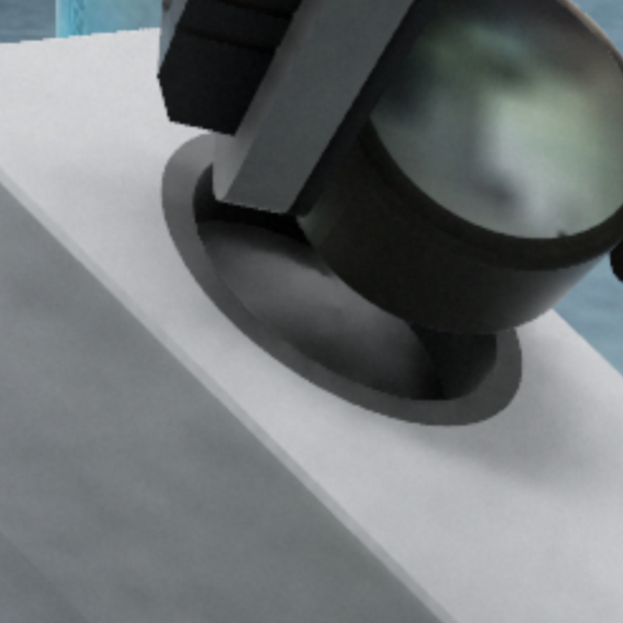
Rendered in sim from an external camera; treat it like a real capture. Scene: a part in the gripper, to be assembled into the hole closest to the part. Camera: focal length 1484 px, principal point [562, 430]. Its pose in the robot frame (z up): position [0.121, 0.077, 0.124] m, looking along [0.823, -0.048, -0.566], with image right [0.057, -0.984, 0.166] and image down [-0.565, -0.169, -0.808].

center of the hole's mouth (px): [352, 272]
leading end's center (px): [438, 187]
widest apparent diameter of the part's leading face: 337 px
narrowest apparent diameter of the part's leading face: 261 px
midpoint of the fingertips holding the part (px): [491, 118]
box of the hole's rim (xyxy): [193, 151, 496, 400]
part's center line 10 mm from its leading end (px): [487, 129]
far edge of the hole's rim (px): [399, 209]
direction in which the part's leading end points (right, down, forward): [-0.48, 0.35, 0.81]
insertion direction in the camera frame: [-0.58, 0.65, 0.49]
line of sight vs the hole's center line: 60 degrees
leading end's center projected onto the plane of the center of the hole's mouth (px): [387, 257]
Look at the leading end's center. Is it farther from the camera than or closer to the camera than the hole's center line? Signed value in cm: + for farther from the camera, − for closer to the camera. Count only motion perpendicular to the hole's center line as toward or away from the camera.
+0.61
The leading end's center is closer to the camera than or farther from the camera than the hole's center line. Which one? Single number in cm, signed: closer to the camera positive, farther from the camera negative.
-0.61
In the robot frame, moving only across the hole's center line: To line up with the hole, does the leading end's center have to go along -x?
yes
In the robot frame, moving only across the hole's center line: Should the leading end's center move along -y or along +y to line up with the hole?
+y
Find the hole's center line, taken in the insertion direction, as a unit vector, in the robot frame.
[0.00, 0.44, -0.90]
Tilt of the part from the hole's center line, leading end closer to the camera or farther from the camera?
farther
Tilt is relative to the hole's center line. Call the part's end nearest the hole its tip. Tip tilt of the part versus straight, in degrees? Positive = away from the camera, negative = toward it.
+26°
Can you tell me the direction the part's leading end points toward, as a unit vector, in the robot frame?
[0.44, 0.37, -0.82]
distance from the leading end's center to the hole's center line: 0.63 cm
